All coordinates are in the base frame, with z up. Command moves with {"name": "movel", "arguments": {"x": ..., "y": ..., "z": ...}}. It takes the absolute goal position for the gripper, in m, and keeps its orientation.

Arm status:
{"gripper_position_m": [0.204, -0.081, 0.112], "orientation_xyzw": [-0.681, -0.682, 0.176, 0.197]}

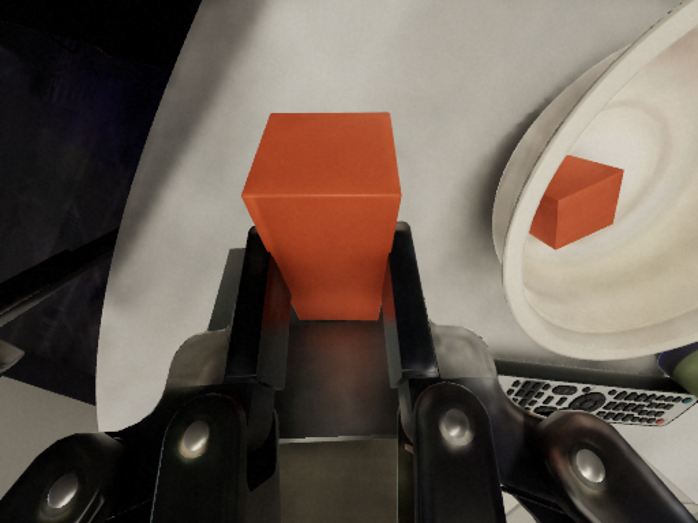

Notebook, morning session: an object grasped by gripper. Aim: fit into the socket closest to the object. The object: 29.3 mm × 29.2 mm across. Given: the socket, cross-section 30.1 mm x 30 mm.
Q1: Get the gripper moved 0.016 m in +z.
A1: {"name": "movel", "arguments": {"x": 0.204, "y": -0.081, "z": 0.128}}
